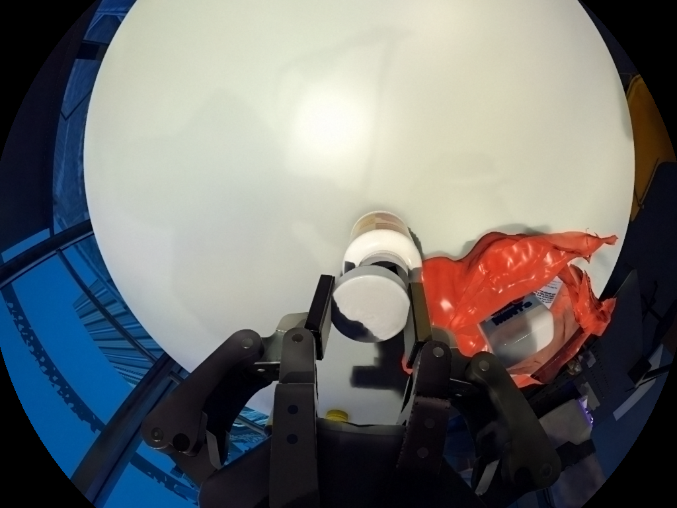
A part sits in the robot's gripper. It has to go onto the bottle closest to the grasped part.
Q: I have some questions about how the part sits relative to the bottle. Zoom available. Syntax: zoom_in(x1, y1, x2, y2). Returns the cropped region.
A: zoom_in(310, 230, 450, 370)
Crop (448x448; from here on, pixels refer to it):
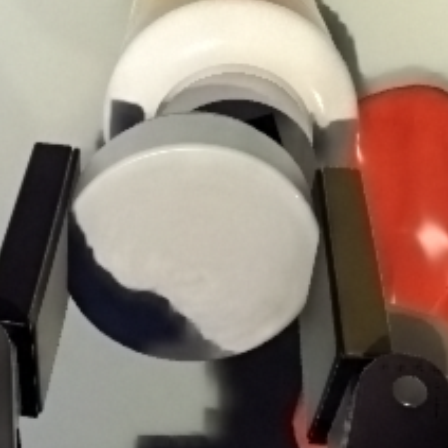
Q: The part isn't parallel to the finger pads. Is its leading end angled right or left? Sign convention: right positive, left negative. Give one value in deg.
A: -1
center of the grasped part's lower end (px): (191, 211)
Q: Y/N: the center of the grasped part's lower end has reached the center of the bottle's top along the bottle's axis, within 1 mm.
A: no
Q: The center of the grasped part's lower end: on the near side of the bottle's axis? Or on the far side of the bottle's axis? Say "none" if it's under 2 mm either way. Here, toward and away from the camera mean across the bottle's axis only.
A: near side
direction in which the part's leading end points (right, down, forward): [0.13, -0.36, 0.92]
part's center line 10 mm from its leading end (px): (191, 244)
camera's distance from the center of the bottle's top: 14.7 cm
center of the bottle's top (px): (234, 176)
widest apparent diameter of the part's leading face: 216 px
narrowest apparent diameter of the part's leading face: 185 px
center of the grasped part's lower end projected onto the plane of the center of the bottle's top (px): (193, 160)
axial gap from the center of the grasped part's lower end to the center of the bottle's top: 1.79 cm
